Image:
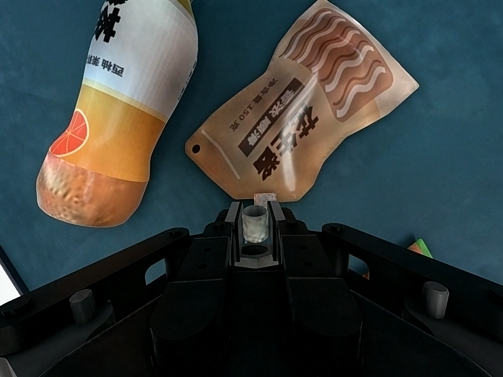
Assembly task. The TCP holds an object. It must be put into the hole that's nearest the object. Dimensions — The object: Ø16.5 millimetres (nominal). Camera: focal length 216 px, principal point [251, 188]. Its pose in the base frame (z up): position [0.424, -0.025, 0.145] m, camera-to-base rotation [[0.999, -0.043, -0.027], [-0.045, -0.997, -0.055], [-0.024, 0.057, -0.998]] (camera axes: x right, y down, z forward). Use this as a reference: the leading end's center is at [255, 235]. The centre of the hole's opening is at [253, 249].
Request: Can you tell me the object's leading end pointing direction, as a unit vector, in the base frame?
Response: [-0.01, -0.93, -0.38]
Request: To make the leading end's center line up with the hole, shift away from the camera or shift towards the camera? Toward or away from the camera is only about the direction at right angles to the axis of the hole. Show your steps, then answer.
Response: Leading end at [255, 235], hole at [253, 249]
Gap along the axis ≈ 7.6 mm
Pushed straight in, it lands at [256, 247]
Its miss has a component of 2.4 px away from the camera
Scale that way ≈ 0.51 px/mm
Offset = 2.4 / 0.51 = 4.7 mm
So: towards
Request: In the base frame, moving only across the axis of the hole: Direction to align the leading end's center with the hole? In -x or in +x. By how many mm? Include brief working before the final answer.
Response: Move right ≈ -2.1 mm, along [1.00, 0.00, -0.02]
Move away from the camera ≈ -4.6 mm, along [-0.02, 0.00, -1.00]
x: -2.1 × 1.0 + -4.6 × -0.02 = -2.0 mm
So: -x, 2.0 mm
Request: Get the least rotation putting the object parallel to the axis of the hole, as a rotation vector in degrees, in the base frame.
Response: [-22, 0, 1]
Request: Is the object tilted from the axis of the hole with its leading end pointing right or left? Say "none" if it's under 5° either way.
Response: none
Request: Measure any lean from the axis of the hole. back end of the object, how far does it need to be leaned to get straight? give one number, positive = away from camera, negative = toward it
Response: +22°
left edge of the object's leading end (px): [243, 236]
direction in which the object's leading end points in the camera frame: [0.04, 0.90, 0.43]
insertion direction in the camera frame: [0.04, 1.00, 0.06]
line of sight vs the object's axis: 52°
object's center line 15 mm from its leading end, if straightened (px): [254, 213]
